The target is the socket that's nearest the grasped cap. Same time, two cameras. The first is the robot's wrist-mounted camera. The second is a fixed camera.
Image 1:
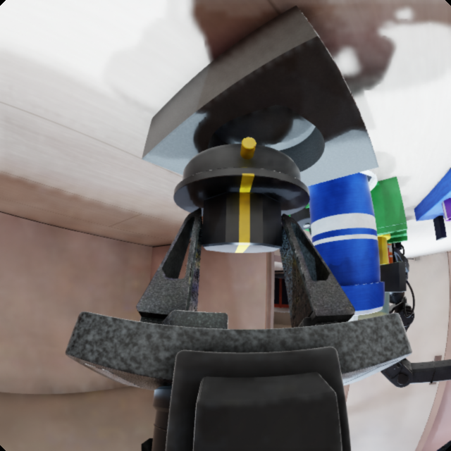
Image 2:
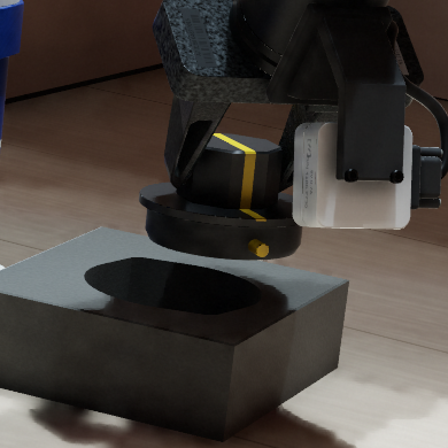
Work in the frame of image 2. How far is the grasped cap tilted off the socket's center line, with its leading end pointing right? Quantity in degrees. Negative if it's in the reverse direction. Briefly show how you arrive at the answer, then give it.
Leading end at [222, 243]
30 mm back along its center line: [228, 177]
If it were straight, that would be at [229, 178]
The difference has a component of 1.2 px left
At about 2.25 px/mm, that's 1.2 / 2.25 = 0.5 mm
Its rear end leans asin(0.5 / 30) = 1° that way, so its leading end points right
Answer: 1

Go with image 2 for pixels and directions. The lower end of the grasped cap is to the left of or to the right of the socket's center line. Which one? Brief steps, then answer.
Leading end at [222, 243], socket at [173, 285]
Gap along the axis ≈ 21.8 mm
Pushed straight in, it lands at [216, 290]
Its miss has a component of 43.5 px right
Scale that way ≈ 2.22 px/mm
Offset = 43.5 / 2.22 = 19.6 mm
Answer: Right

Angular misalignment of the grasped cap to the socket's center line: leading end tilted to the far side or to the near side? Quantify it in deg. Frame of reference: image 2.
Near side, 2°
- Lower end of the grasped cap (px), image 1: [241, 173]
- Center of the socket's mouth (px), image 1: [266, 152]
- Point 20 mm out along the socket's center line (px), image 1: [268, 177]
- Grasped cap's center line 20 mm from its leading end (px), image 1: [241, 204]
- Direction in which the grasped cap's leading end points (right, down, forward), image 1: [0.03, -0.98, 0.21]
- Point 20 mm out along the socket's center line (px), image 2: [178, 242]
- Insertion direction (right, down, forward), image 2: [-0.11, 0.95, 0.29]
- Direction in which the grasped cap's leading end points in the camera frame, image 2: [-0.09, 0.96, 0.25]
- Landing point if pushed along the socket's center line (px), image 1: [241, 144]
